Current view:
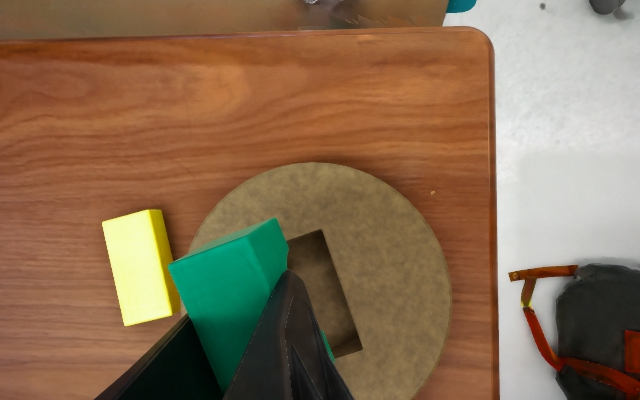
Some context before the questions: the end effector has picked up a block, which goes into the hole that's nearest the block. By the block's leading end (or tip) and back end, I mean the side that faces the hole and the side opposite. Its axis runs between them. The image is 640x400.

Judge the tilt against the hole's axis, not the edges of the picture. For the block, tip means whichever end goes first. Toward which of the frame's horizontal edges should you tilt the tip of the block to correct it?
Toward the bottom edge

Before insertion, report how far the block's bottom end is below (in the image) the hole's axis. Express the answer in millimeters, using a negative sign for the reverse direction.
-8

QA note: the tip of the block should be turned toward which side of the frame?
Left

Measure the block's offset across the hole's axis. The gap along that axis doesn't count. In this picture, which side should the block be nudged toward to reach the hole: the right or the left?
It should be nudged toward the right.

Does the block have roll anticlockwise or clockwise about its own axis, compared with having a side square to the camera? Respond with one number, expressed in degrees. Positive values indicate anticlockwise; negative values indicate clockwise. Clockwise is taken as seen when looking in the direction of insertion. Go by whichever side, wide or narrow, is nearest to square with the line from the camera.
-33

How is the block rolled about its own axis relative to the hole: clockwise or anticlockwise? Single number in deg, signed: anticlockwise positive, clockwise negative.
1

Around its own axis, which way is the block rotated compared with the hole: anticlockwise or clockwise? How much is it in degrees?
1 degree anticlockwise
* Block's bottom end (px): (272, 300)
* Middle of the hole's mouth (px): (312, 298)
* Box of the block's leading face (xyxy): [210, 216, 336, 378]
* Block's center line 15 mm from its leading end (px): (259, 318)
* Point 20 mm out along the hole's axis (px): (308, 308)
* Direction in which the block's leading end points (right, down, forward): [0.18, -0.15, 0.97]
